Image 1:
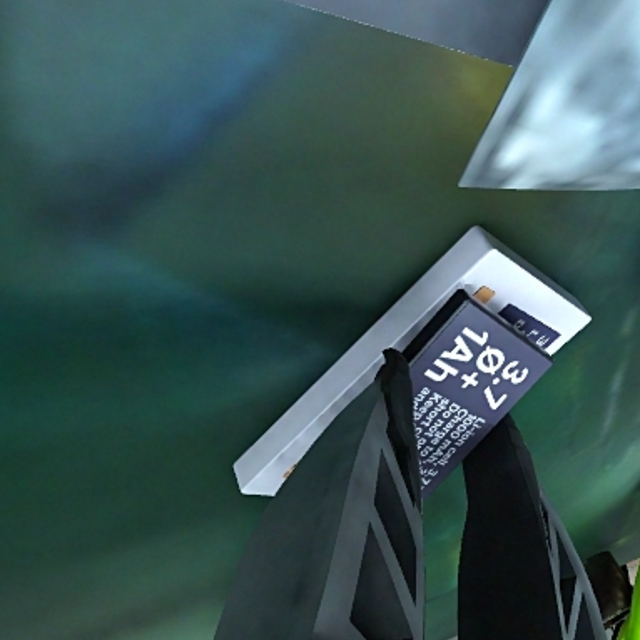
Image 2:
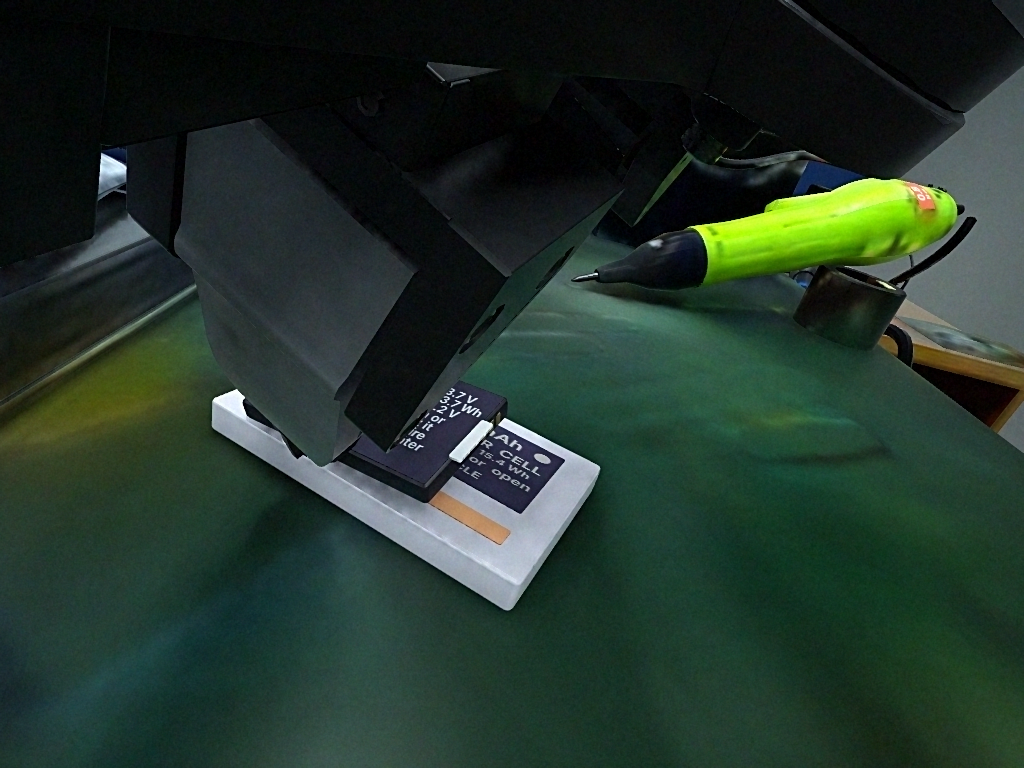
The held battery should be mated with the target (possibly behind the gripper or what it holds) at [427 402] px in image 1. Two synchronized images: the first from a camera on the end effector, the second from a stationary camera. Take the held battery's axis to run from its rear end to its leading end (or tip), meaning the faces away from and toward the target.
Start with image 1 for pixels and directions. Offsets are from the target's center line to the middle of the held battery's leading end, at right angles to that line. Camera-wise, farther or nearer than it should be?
Nearer
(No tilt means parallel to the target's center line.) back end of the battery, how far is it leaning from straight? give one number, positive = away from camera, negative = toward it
-16°
